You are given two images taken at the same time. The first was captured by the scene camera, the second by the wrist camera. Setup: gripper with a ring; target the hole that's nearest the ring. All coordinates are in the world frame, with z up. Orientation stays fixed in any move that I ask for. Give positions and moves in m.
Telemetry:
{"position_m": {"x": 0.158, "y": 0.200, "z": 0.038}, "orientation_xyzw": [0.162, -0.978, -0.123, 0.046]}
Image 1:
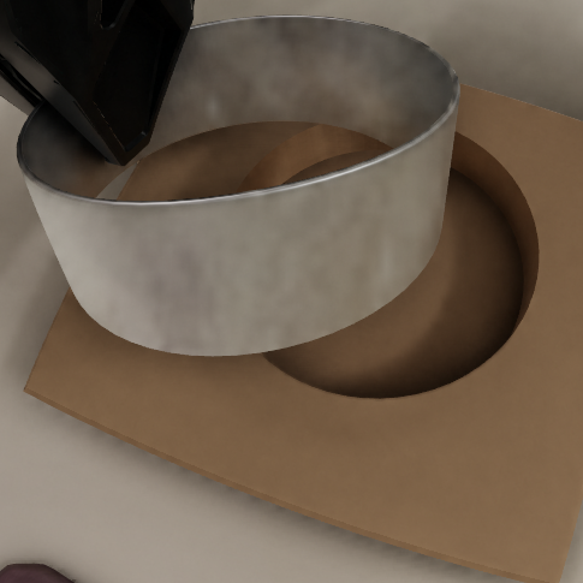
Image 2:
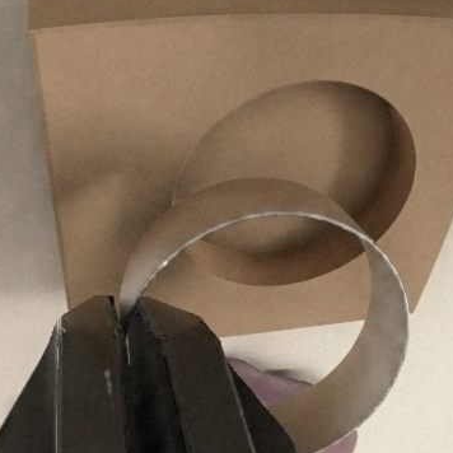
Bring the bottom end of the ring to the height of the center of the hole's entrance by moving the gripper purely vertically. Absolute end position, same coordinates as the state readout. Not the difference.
{"x": 0.158, "y": 0.200, "z": 0.021}
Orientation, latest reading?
[0.162, -0.978, -0.123, 0.046]
